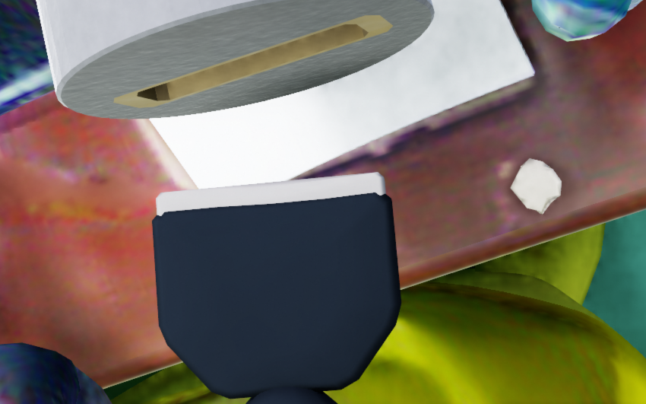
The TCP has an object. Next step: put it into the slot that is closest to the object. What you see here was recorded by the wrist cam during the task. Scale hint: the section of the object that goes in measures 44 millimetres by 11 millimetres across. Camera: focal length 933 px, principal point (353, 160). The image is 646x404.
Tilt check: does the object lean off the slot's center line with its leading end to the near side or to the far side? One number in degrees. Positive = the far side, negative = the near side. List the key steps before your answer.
If it were straight, the object would be seen about 83° from end-on
It's seen about 85° from end-on
Its tail end leans 85 - 83 = 2° to the far side, so its leading end points to the near side
So: -2
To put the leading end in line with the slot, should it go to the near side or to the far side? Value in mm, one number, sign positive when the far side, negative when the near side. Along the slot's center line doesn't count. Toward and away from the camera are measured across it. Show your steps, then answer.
Leading end at (271, 183), slot at (251, 64)
Gap along the axis ≈ 23.7 mm
Pushed straight in, it lands at (242, 62)
Its miss has a component of 3.7 px to the near side
Scale that way ≈ 1.31 px/mm
Offset = 3.7 / 1.31 = 2.8 mm
So: 2.8
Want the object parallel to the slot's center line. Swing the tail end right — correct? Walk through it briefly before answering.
Leading end at (271, 183)
30 mm back along its center line: (284, 347)
If it were straight, that would be at (309, 343)
The difference has a component of 25.3 px left
At about 5.51 px/mm, that's 25.3 / 5.51 = 4.6 mm
Its tail end leans asin(4.6 / 30) = 9° that way, so its leading end points right
So: yes
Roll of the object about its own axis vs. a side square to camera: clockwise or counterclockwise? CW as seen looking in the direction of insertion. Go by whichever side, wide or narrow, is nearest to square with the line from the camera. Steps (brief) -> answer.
Across its leading end, its midline runs from (160, 194) to (383, 173)
Square to the camera, that would run from (157, 193) to (383, 174)
So it's rolled about 8° counterclockwise
So: counterclockwise
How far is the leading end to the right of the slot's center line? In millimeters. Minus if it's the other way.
-1.5
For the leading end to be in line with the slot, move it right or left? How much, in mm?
right, 1.5 mm
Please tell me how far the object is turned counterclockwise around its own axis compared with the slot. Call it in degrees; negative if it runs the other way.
-14
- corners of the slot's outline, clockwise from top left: (130, 94), (352, 21), (372, 34), (163, 102)
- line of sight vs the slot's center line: 76 deg
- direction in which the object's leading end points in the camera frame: [-0.09, -0.99, 0.11]
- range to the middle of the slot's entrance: 18.2 cm
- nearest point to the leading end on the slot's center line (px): (279, 183)
